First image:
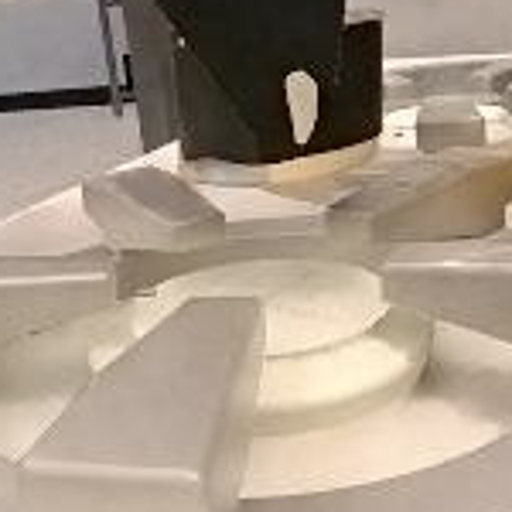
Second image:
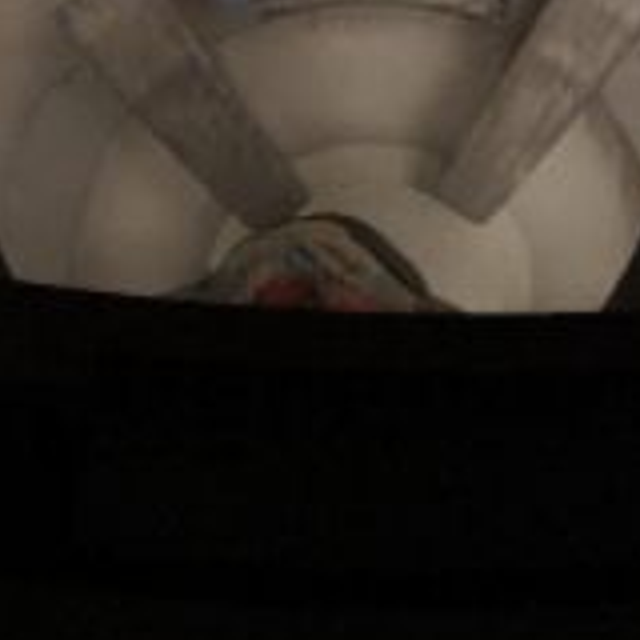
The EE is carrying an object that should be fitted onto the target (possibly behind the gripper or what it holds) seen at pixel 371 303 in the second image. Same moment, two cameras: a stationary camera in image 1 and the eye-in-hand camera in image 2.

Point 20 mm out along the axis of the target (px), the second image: x=377, y=347

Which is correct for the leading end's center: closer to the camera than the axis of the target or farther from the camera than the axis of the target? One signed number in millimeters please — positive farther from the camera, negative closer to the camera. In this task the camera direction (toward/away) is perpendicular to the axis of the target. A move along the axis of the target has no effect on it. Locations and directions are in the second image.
-6
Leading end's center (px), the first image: x=279, y=168
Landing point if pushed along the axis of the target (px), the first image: x=288, y=280
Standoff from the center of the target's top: 19 mm

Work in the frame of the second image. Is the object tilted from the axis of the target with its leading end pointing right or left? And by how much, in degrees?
Right, 1°
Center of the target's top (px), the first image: x=258, y=300
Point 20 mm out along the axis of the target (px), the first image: x=247, y=176
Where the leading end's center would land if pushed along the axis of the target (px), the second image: x=322, y=271
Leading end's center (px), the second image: x=322, y=310
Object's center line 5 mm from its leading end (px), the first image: x=275, y=137

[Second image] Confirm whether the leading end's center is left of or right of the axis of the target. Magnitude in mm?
Left, 8 mm

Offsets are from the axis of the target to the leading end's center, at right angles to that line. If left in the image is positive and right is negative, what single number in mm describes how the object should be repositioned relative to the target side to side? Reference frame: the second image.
-8 mm
